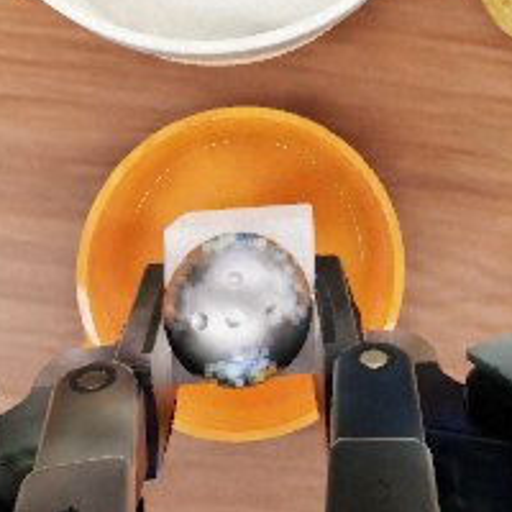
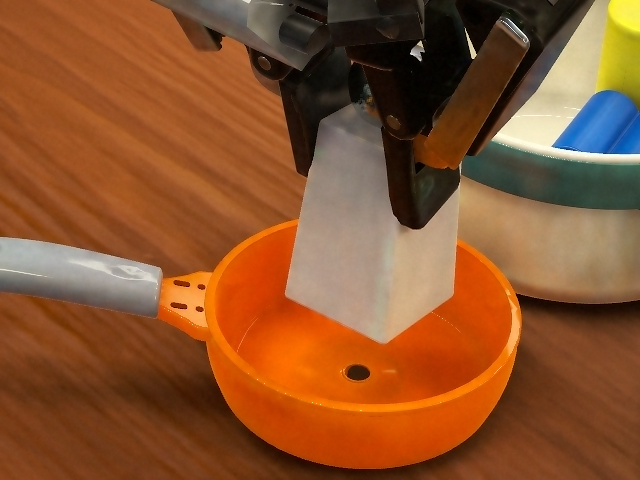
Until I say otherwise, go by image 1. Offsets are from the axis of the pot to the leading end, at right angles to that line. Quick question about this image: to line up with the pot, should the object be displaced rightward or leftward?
It should be displaced leftward.
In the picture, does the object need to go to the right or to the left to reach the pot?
It needs to go to the left.
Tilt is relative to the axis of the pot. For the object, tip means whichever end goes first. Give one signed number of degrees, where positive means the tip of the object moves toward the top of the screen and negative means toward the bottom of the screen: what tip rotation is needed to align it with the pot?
5.4
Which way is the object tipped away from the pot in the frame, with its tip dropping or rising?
dropping
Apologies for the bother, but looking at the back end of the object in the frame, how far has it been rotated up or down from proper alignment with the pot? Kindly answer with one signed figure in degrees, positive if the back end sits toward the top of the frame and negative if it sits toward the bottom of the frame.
+5.4°
